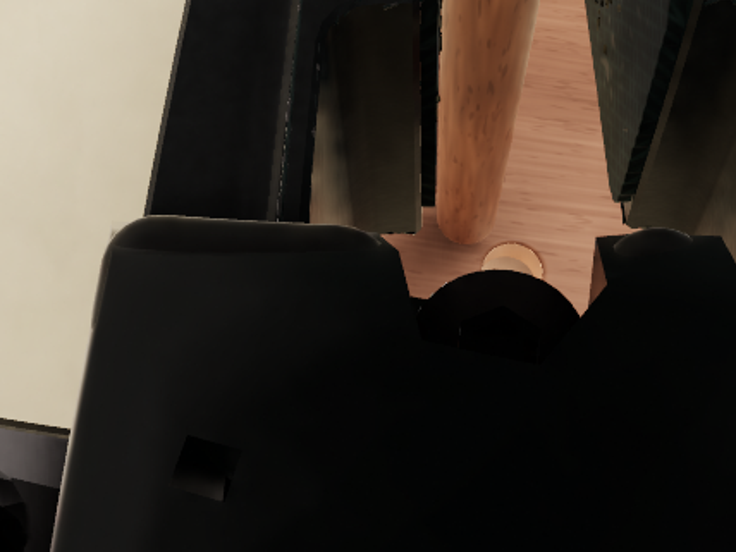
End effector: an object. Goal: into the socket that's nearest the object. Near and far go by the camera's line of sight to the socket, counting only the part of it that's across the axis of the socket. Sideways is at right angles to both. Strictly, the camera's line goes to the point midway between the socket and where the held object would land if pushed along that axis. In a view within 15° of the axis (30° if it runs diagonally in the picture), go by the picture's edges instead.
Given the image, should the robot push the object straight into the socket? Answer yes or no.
No. Swing the object's back end 2.5 degrees right and 6.3 degrees away from the camera, pivoting on its bottom. Move the object 13.2 mm right and 5.0 mm towards the camera. Then slide it straight in.
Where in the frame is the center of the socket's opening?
(513, 270)
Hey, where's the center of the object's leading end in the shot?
(466, 217)
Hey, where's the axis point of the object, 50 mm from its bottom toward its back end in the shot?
(475, 138)
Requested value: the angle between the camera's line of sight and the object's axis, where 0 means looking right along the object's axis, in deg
15.4 degrees
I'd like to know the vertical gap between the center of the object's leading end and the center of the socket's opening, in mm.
6.0 mm
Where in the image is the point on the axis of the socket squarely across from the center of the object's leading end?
(517, 261)
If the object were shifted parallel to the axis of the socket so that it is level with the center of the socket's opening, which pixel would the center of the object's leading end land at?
(463, 226)
